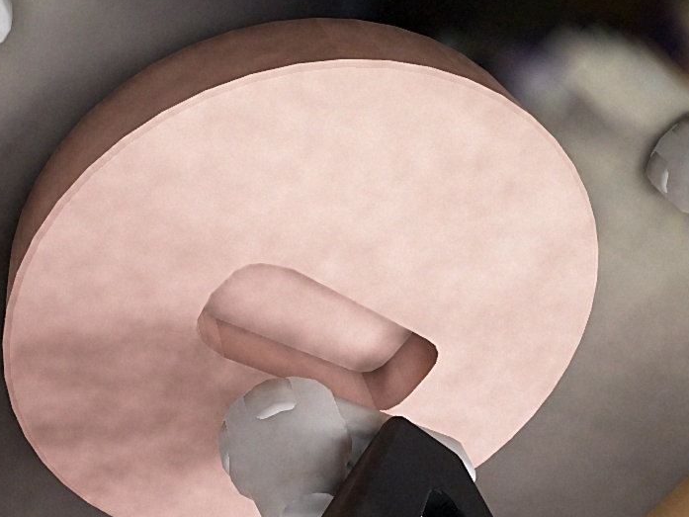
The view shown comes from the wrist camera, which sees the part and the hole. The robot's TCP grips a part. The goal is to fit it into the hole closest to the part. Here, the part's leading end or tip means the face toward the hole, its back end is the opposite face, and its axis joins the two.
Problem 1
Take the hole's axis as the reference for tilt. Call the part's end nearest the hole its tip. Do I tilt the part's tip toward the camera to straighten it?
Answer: No.
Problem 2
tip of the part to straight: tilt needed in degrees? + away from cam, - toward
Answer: +2°
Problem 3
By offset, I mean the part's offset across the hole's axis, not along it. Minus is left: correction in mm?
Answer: 2 mm
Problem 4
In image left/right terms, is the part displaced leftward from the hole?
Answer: Yes
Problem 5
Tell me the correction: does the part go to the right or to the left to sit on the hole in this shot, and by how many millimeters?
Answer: To the right, 2 millimeters
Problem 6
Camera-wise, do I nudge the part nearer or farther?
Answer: nearer
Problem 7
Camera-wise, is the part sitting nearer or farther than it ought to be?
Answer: farther
